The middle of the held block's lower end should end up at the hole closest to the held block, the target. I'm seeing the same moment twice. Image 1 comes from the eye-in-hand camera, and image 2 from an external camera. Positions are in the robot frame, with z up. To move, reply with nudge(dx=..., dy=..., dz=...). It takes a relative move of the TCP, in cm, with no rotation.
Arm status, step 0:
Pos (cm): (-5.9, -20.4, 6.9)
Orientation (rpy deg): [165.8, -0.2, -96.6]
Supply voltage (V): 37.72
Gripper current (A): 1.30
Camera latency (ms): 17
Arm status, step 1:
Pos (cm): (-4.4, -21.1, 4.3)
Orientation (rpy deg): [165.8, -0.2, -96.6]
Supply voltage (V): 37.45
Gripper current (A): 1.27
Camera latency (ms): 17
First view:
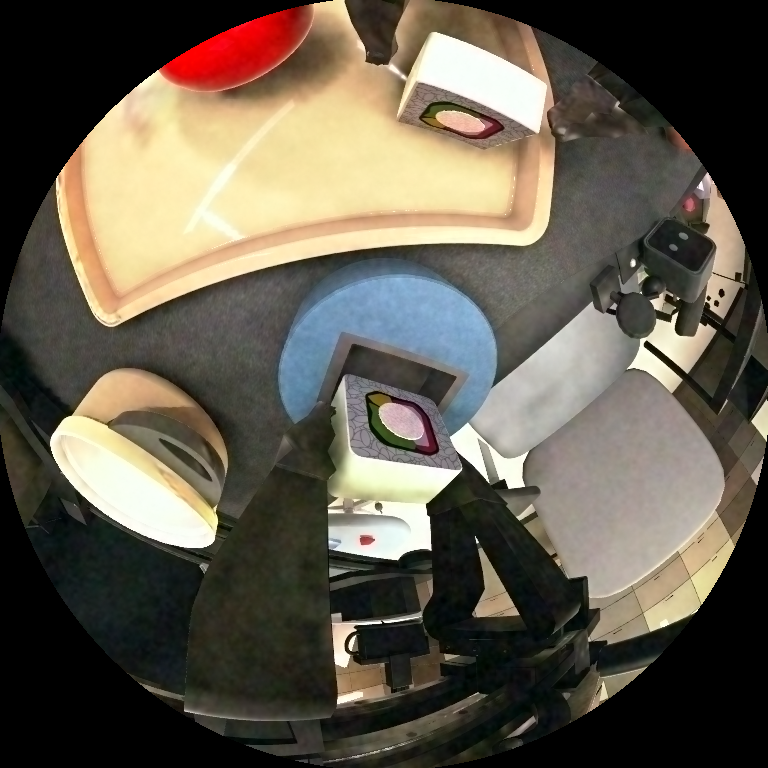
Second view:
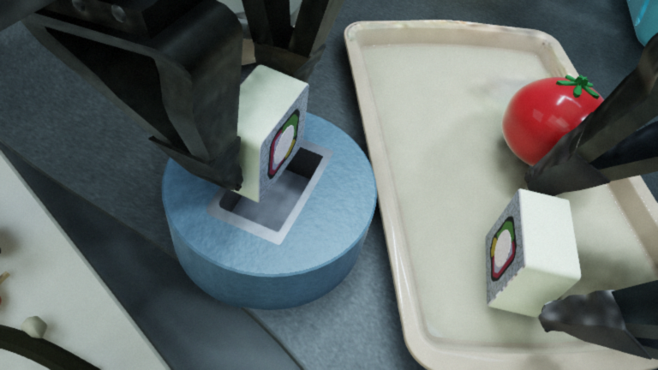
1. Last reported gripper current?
1.27 A
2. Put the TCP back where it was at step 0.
nudge(dx=-1.5, dy=0.7, dz=2.6)
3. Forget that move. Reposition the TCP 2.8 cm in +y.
nudge(dx=0.0, dy=2.8, dz=0.0)
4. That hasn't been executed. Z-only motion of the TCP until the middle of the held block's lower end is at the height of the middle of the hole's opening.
nudge(dx=0.0, dy=0.0, dz=-0.2)
